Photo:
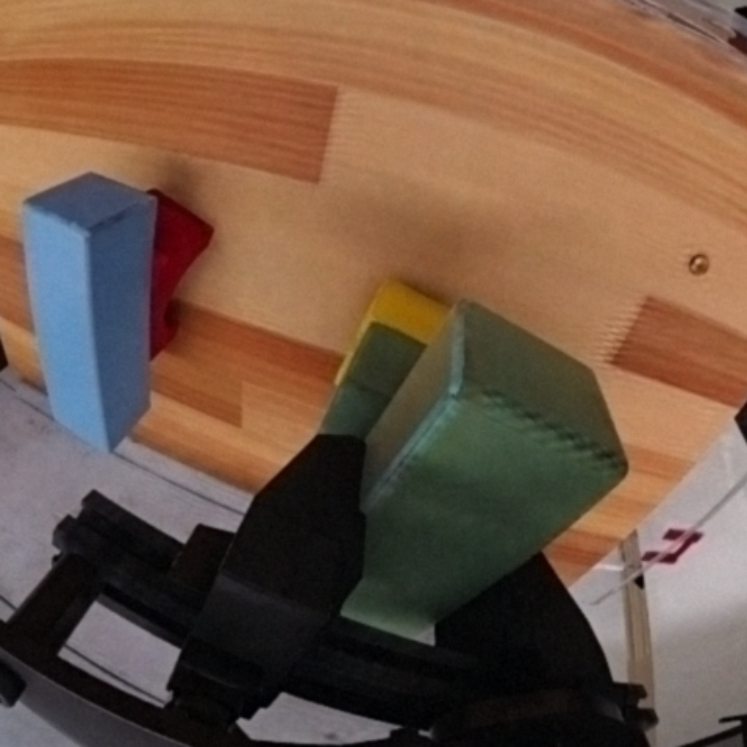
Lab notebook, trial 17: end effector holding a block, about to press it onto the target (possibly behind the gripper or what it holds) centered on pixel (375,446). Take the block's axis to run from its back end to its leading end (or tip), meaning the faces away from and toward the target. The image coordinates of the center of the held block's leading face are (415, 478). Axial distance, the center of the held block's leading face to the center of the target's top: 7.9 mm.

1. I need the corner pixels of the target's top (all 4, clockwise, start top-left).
(333, 379), (457, 430), (411, 500), (306, 458)
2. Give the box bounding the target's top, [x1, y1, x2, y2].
[306, 379, 457, 500]
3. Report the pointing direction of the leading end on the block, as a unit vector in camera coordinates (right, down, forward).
[0.13, -0.45, 0.88]
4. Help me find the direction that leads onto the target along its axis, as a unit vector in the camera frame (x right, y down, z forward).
[0.20, -0.51, 0.83]
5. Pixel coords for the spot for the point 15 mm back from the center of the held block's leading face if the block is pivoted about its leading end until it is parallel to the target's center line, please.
(402, 532)
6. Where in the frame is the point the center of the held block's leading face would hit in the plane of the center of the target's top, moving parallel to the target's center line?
(421, 454)
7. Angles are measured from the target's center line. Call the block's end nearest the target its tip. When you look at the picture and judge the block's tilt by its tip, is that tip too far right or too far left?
The tip is too far left.
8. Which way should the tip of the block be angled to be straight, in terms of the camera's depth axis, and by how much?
Toward the camera, 5.1°
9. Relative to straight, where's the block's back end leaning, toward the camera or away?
It's leaning toward the camera.
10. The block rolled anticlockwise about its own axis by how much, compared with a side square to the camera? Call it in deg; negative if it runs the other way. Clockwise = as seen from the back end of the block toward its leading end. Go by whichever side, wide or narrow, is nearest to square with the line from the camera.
-23.9
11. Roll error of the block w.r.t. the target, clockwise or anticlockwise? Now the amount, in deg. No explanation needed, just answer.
7.6° clockwise
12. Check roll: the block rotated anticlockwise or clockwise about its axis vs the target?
clockwise
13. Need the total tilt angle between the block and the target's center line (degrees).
6.1
